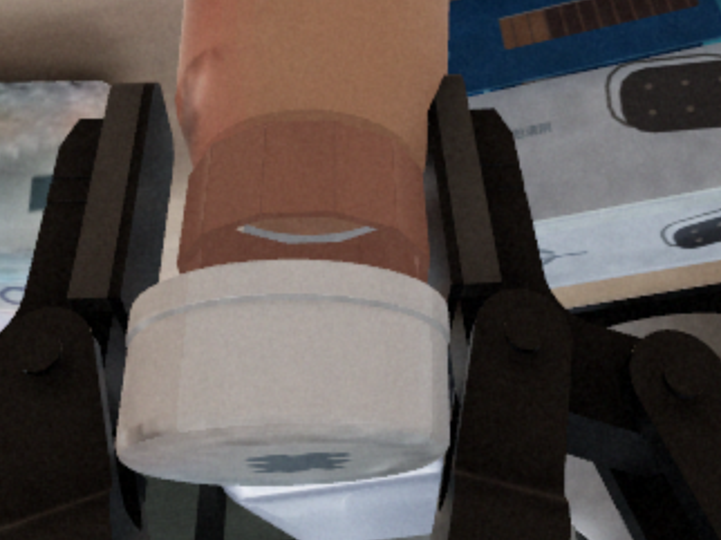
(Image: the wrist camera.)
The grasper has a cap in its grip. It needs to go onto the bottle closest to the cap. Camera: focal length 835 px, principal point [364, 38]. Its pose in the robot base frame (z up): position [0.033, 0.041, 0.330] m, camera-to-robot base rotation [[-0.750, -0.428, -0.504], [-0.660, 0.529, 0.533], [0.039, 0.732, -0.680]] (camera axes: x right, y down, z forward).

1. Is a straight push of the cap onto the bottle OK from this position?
Not yet. Swing the cap's rear end 7 degrees closer to the camera, pivoting on its leading end. Move the cap 1.8 mm right and 2.6 mm farther from the camera. Then guide it straight on.
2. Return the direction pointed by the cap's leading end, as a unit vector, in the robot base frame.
[0.08, -0.10, -0.99]
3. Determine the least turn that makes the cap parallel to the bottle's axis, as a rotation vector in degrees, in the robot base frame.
[6, 4, 0]
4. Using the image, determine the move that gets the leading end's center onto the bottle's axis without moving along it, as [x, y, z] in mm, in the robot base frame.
[-3.0, 1.0, 0.0]
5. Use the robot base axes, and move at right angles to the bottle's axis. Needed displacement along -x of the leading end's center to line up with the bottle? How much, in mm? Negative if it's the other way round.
3.0
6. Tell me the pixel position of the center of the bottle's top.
[305, 278]
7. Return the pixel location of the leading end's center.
[291, 316]
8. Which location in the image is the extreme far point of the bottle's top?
[303, 332]
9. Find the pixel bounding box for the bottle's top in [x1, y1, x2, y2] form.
[177, 212, 430, 331]
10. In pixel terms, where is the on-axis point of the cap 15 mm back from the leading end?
[288, 441]
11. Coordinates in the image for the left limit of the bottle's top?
[176, 279]
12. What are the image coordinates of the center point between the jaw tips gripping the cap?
[291, 136]
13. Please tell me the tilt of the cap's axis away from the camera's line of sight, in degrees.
73 degrees
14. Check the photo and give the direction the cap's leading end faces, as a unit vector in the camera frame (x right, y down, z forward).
[-0.03, -0.81, 0.58]
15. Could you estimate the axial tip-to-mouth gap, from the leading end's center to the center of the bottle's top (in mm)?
6.6 mm
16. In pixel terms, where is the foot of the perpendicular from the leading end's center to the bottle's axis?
[304, 324]
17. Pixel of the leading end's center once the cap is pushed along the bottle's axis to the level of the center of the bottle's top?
[292, 269]
